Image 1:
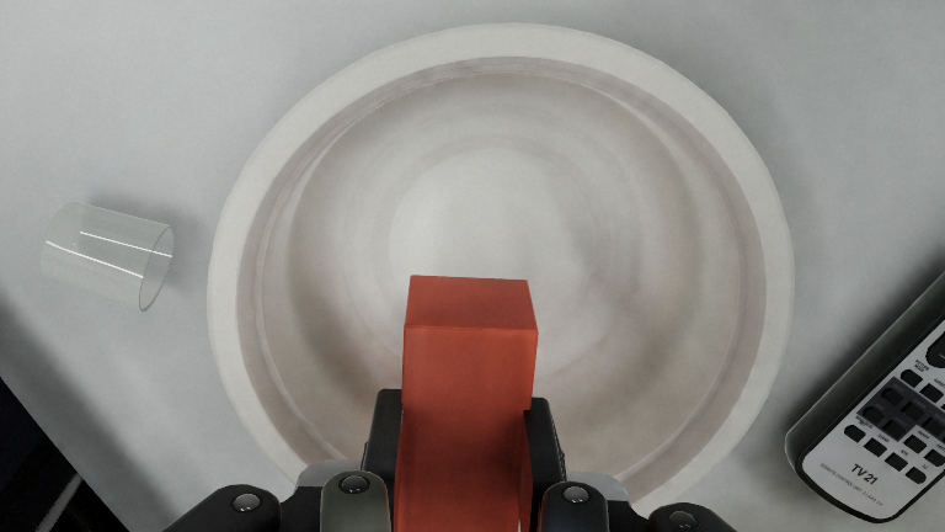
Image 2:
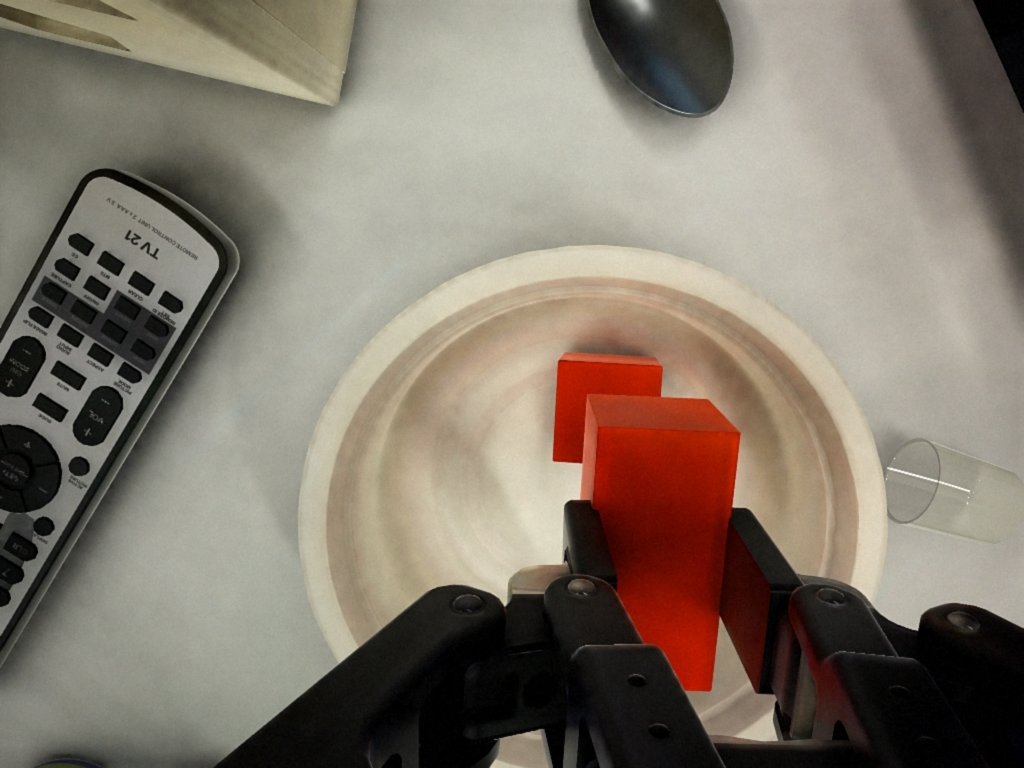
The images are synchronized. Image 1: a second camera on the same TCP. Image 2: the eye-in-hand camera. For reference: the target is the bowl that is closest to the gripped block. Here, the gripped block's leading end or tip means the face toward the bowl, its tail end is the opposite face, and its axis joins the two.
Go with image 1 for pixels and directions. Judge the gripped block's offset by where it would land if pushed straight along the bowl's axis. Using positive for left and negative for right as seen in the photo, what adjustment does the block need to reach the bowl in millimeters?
-13 mm
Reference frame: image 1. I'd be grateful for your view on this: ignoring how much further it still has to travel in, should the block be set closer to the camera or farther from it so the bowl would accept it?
closer
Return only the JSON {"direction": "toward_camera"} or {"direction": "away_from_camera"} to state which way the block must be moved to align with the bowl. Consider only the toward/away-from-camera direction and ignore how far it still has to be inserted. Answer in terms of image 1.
{"direction": "toward_camera"}
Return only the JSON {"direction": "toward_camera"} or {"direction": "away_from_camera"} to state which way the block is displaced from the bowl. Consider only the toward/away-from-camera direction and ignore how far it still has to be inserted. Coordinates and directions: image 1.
{"direction": "away_from_camera"}
